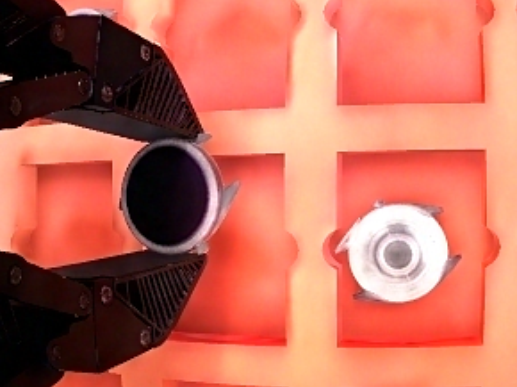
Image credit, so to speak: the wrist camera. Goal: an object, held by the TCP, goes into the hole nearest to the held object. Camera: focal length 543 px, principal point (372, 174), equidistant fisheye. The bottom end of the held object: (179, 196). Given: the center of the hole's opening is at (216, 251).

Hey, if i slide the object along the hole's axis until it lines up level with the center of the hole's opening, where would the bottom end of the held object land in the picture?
(208, 195)

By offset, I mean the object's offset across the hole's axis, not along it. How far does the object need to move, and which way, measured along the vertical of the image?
23.7 mm toward the bottom

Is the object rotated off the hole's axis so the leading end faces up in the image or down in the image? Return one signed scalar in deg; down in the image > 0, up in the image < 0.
2

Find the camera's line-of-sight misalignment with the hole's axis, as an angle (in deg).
22 deg

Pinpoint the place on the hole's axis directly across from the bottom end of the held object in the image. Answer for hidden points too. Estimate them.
(188, 259)

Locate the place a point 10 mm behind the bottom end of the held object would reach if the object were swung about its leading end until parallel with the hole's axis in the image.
(167, 196)

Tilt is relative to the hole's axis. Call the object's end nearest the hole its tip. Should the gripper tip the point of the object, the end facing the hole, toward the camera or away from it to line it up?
Away from it

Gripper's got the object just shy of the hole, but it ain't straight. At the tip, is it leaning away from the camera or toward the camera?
Toward

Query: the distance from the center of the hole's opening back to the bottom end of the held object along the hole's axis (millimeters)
29.2 mm
